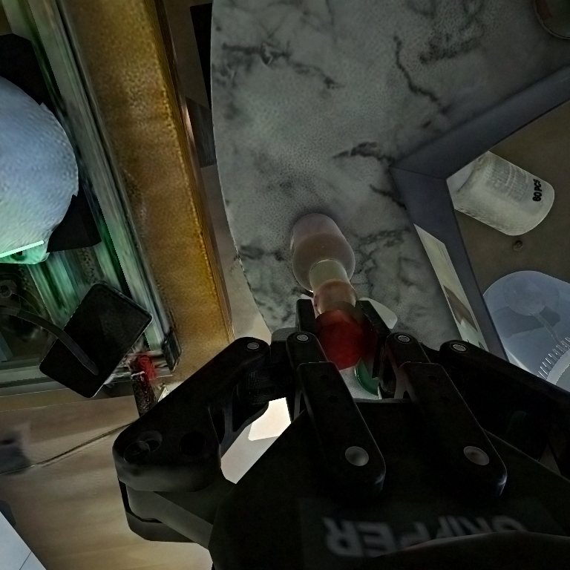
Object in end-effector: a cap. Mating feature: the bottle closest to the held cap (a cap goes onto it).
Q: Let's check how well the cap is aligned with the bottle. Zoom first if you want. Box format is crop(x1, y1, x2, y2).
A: crop(270, 270, 380, 380)
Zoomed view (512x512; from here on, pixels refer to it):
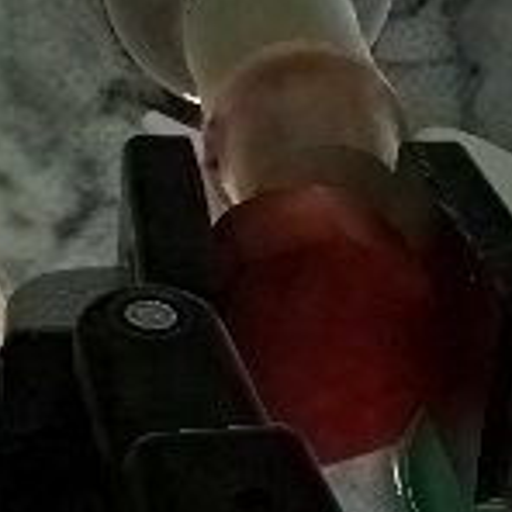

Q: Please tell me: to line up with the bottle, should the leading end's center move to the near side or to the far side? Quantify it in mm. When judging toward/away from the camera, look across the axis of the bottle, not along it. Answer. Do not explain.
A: 2.3 mm to the far side

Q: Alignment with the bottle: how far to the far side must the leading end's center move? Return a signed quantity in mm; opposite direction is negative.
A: 2.3
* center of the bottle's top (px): (328,215)

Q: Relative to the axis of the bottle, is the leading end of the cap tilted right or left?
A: left
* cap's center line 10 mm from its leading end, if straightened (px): (310,346)
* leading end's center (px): (297,293)
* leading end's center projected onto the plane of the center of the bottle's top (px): (276,211)
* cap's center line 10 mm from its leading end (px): (314,337)

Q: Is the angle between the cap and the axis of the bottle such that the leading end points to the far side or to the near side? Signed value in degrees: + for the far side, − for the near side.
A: 5
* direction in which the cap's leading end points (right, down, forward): [-0.03, -0.29, 0.96]
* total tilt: 6°
